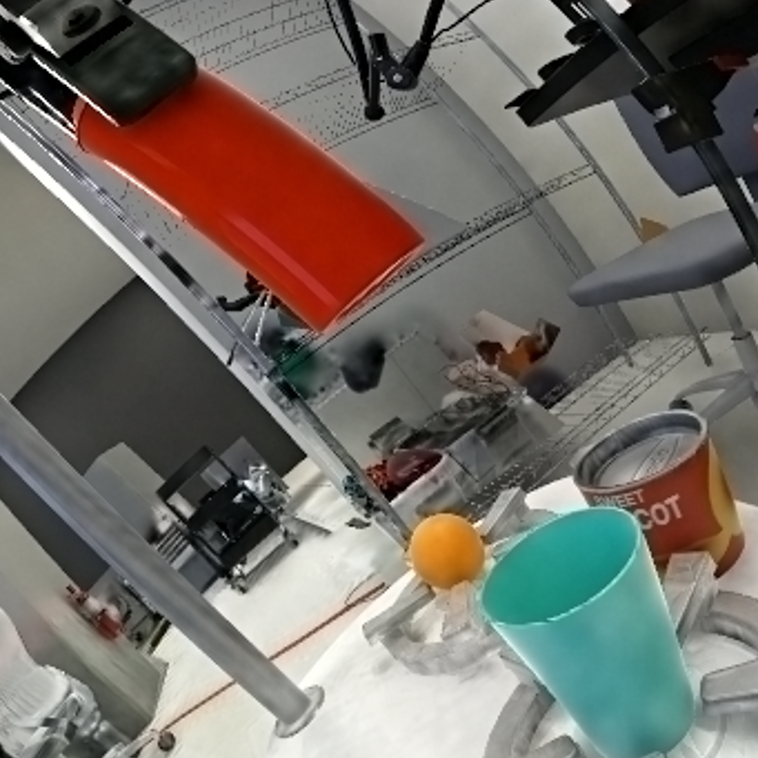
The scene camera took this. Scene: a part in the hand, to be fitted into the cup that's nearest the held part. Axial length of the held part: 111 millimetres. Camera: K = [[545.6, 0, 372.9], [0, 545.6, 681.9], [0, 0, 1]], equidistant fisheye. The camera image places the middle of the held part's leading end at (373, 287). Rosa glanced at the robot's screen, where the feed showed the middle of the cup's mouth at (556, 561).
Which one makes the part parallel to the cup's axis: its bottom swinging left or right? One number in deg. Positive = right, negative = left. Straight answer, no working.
-6
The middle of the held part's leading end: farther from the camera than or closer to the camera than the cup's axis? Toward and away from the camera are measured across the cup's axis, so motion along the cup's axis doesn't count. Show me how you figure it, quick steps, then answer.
Bottom at (373, 287), cup at (556, 561)
Gap along the axis ≈ 82.1 mm
Pushed straight in, it lands at (555, 540)
Its miss has a component of 18.5 px farther from the camera
Scale that way ≈ 1.74 px/mm
Offset = 18.5 / 1.74 = 10.6 mm
Answer: Farther
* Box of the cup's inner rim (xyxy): [482, 508, 636, 623]
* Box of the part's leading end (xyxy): [320, 241, 428, 335]
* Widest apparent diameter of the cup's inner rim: 170 px
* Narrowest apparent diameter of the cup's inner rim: 86 px
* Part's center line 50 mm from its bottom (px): (225, 163)
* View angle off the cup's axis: 61 degrees
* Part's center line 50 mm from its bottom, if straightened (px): (241, 150)
